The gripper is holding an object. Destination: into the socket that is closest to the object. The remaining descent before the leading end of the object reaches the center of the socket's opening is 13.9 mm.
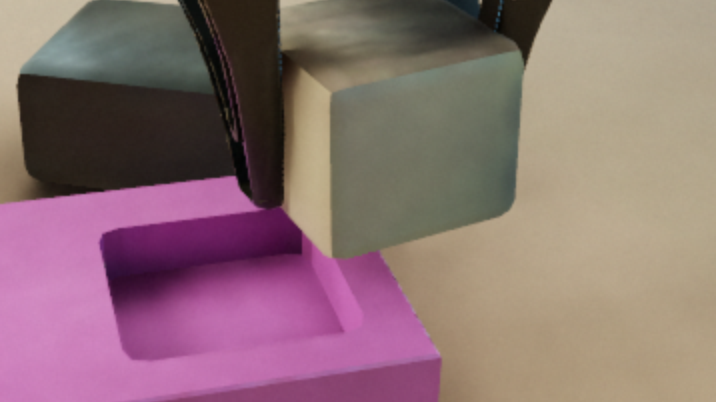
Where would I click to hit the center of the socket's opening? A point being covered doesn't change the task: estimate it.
(225, 276)
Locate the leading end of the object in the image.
(375, 195)
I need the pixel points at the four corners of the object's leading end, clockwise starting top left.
(245, 174), (412, 133), (515, 217), (330, 269)
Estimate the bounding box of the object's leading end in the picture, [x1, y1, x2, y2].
[245, 133, 515, 269]
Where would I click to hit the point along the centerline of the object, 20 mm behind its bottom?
(376, 102)
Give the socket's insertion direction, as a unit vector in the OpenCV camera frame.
[0.01, 0.89, 0.45]
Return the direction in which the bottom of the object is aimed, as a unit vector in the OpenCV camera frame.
[0.03, 0.90, 0.44]
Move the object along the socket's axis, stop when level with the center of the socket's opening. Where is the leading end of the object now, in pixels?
(372, 255)
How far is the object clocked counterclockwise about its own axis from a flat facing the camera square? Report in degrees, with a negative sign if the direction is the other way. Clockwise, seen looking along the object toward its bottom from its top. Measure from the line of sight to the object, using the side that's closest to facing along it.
29
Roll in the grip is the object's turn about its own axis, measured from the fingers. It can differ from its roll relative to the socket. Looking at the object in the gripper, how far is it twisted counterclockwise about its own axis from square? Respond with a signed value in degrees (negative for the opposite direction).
8
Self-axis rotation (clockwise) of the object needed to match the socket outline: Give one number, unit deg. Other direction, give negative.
10
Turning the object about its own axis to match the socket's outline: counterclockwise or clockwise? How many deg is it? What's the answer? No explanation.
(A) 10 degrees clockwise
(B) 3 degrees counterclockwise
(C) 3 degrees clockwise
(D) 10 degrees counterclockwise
A
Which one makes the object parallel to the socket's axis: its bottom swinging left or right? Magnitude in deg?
2 degrees left
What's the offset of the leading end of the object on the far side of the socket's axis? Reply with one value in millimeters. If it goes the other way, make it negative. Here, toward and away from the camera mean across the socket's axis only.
8.2
